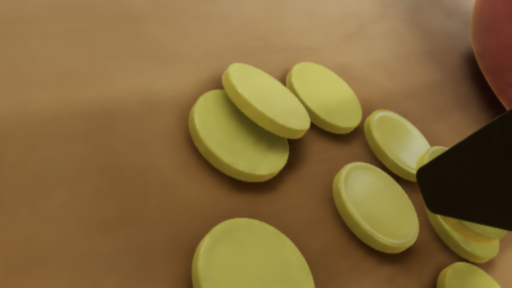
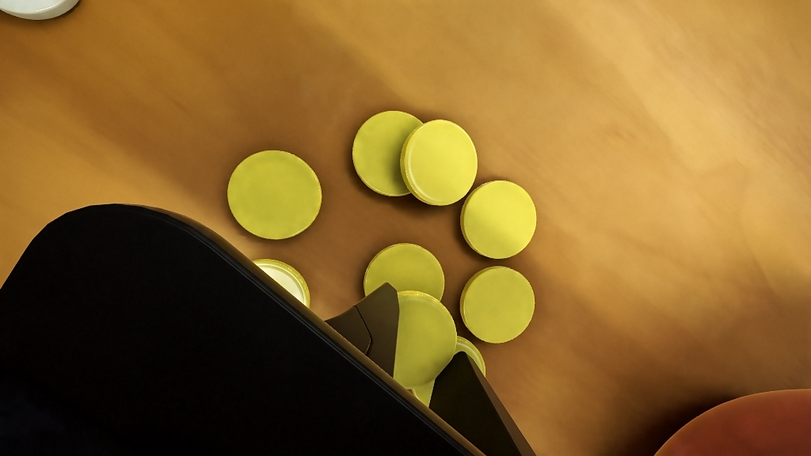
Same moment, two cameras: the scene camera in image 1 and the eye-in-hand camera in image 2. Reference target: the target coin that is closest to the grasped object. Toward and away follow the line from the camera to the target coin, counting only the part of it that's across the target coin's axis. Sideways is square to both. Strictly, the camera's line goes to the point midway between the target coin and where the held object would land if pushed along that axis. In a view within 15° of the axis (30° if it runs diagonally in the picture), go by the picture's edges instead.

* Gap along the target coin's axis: 16.5 mm
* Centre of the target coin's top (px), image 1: (380, 202)
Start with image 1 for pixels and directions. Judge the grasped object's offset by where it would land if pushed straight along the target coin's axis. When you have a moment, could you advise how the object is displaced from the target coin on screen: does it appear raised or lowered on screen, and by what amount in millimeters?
Lowered, 10.9 mm
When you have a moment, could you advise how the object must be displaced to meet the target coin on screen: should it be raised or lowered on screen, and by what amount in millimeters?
Raised, 10.9 mm
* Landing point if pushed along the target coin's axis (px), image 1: (413, 227)
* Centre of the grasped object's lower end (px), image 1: (456, 196)
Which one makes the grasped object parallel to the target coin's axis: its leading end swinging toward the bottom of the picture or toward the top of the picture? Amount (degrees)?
0 degrees
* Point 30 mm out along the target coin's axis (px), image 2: (425, 312)
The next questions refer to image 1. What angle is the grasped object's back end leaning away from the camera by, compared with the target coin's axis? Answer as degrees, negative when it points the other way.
0
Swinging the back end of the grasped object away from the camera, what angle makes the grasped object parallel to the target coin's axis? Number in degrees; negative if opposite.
0
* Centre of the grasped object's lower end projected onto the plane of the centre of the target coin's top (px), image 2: (399, 318)
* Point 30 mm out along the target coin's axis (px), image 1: (460, 138)
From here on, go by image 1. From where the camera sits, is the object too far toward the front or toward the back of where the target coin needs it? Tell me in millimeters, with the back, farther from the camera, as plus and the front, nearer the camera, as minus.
+4.9 mm
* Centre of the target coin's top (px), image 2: (405, 285)
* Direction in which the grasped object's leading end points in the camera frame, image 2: [-0.18, -0.06, 0.98]
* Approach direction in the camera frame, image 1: [-0.50, 0.59, 0.63]
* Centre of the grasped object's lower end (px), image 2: (407, 337)
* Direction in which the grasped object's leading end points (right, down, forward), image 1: [-0.49, 0.60, 0.63]
